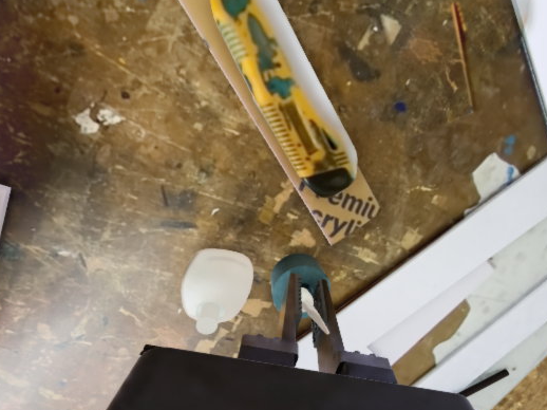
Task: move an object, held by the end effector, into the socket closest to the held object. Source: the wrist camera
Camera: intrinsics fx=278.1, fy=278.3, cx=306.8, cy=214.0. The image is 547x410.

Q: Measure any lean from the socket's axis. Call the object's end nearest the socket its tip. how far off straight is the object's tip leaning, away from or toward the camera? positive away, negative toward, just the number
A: +20°
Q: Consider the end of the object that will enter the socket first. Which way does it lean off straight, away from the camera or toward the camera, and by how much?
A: Away from the camera, 20°
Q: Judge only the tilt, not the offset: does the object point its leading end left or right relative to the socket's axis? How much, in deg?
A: 5° left
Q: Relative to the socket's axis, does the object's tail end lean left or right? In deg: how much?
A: 5° right
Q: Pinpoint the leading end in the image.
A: [300, 297]
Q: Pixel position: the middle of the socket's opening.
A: [302, 293]
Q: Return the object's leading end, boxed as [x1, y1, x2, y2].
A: [290, 287, 310, 307]
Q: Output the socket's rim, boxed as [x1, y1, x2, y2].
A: [291, 283, 313, 302]
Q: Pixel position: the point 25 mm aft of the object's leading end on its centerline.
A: [306, 305]
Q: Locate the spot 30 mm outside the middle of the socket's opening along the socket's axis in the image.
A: [310, 318]
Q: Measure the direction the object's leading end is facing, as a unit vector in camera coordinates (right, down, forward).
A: [-0.18, 0.09, 0.98]
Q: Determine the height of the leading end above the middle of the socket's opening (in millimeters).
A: 5.4
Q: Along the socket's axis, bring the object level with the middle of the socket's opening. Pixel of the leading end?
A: [299, 293]
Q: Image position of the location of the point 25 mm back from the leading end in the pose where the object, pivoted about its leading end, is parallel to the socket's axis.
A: [306, 318]
